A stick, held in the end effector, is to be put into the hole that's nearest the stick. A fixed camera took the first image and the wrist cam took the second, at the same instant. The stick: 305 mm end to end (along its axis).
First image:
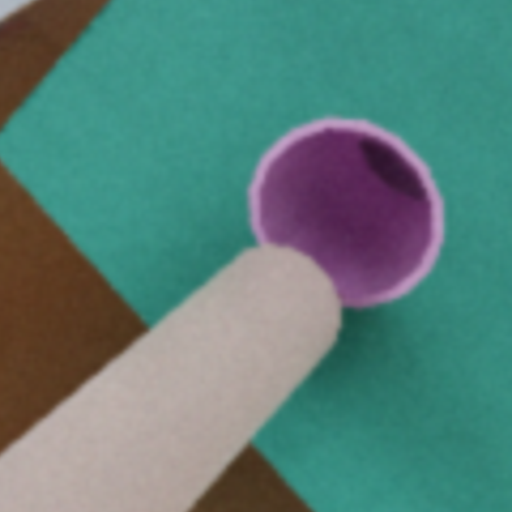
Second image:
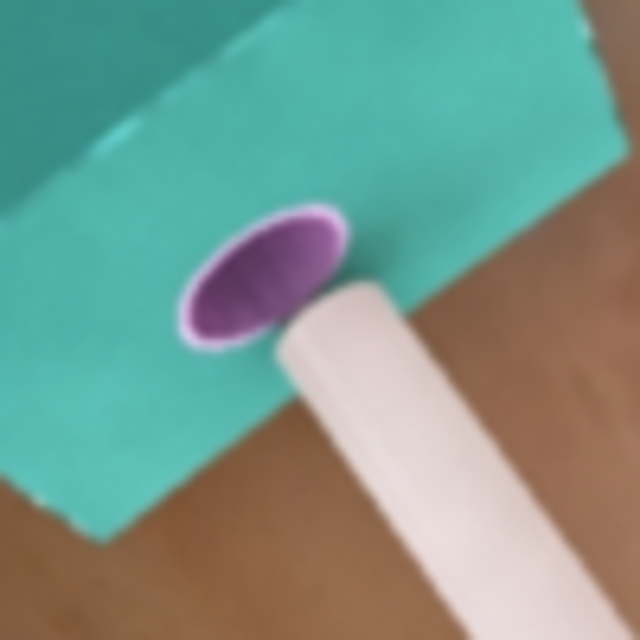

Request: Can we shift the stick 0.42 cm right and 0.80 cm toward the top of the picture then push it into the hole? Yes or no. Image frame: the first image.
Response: Yes. It's already straight, so go ahead.
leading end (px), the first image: x=281, y=304
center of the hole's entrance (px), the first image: x=343, y=214
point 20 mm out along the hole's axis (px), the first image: x=251, y=303
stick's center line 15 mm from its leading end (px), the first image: x=209, y=375
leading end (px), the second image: x=329, y=323
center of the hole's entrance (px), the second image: x=264, y=278
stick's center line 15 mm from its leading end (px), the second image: x=422, y=452
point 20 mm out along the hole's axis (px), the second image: x=393, y=457
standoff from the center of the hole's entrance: 0.27 cm
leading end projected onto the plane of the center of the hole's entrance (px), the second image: x=312, y=300
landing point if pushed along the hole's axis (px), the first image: x=292, y=292

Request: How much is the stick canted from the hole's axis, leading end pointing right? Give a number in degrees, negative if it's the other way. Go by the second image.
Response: 0
